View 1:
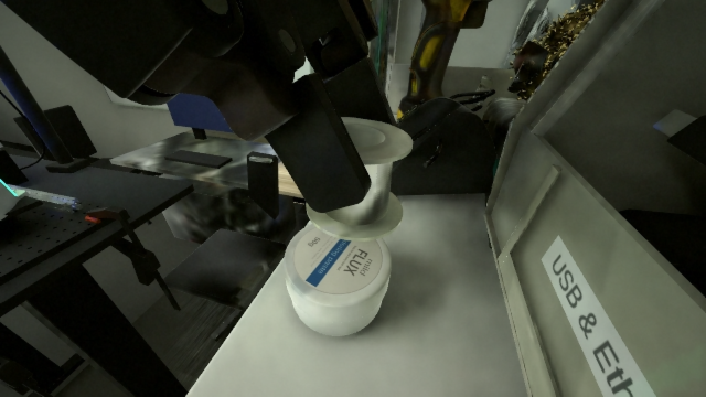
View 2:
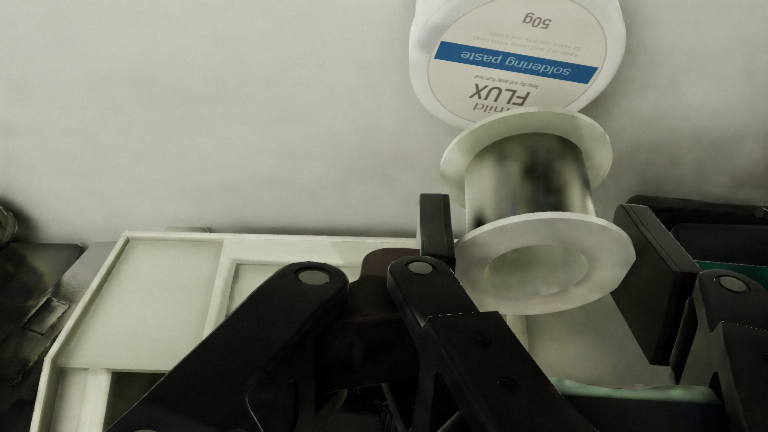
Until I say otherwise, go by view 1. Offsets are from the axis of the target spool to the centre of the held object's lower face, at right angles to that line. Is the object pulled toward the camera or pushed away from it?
pulled

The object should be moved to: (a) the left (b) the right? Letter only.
a
